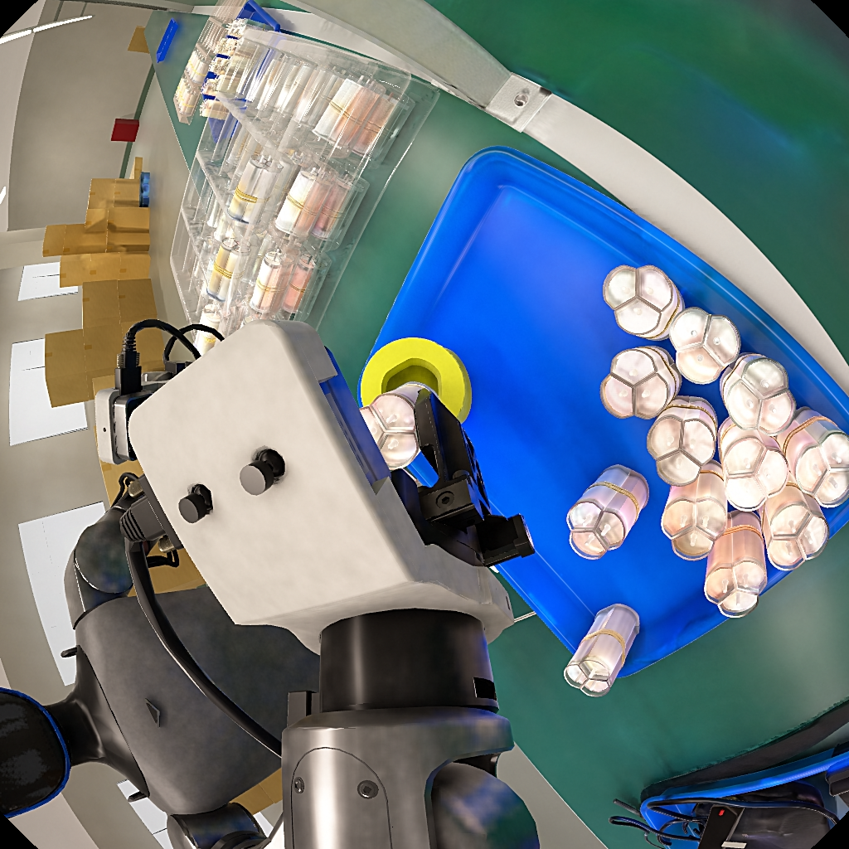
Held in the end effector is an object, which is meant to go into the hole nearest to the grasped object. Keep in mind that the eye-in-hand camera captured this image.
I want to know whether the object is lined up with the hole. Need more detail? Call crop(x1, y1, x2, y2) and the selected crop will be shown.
crop(340, 290, 520, 470)
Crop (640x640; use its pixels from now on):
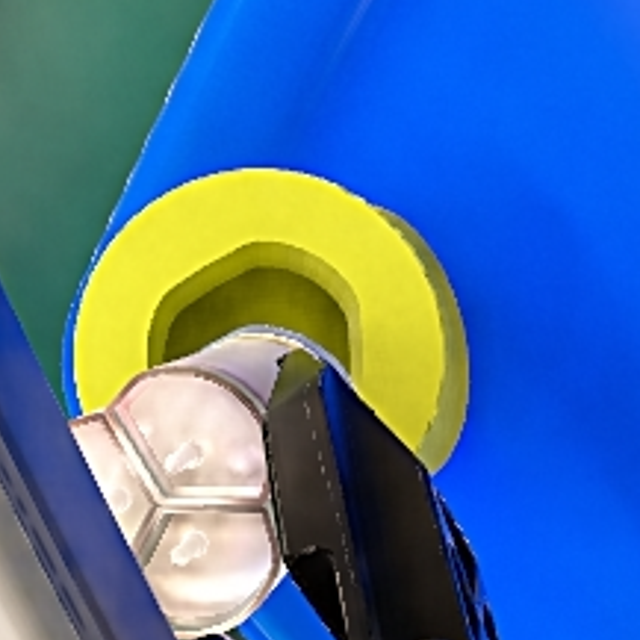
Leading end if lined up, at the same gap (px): (259, 349)
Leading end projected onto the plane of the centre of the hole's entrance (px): (255, 439)
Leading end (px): (255, 440)
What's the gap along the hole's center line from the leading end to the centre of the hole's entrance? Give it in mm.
Hard to tell from nearly end-on: roughly 0 to 13 mm. A side view would help.
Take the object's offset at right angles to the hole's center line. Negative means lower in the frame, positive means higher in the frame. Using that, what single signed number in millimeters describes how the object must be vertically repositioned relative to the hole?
+15.3 mm
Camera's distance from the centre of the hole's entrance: 24.6 cm
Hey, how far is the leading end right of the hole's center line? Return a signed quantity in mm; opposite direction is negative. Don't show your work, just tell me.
-0.7
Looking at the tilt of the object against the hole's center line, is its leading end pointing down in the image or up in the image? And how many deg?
Up, 7°
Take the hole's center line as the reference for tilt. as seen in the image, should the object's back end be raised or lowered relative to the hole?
it should be raised.
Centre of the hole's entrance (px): (259, 352)
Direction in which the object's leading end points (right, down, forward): [0.16, -0.15, 0.98]
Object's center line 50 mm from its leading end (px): (184, 487)
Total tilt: 12°
